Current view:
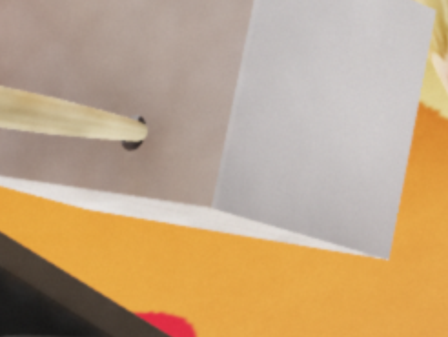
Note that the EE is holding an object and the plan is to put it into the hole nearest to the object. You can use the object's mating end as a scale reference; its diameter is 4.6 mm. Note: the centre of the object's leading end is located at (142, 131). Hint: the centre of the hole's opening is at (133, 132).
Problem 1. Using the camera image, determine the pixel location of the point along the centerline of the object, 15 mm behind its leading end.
(70, 119)

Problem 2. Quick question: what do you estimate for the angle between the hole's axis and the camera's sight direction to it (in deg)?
48 degrees

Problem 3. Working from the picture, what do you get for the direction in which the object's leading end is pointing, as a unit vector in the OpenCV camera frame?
[0.71, 0.13, 0.69]

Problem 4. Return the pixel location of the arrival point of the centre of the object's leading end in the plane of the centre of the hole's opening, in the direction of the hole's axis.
(157, 136)

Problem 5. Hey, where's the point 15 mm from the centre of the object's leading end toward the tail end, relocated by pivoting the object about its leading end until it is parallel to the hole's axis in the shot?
(62, 105)

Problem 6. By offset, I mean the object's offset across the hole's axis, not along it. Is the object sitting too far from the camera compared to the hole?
No

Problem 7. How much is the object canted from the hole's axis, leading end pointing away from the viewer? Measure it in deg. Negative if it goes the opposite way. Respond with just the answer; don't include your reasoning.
+9

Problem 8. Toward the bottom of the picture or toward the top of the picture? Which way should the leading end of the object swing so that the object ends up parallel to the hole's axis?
down

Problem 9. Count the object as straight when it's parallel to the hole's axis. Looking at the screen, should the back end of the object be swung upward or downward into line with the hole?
upward

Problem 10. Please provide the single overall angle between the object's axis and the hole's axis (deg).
10 degrees
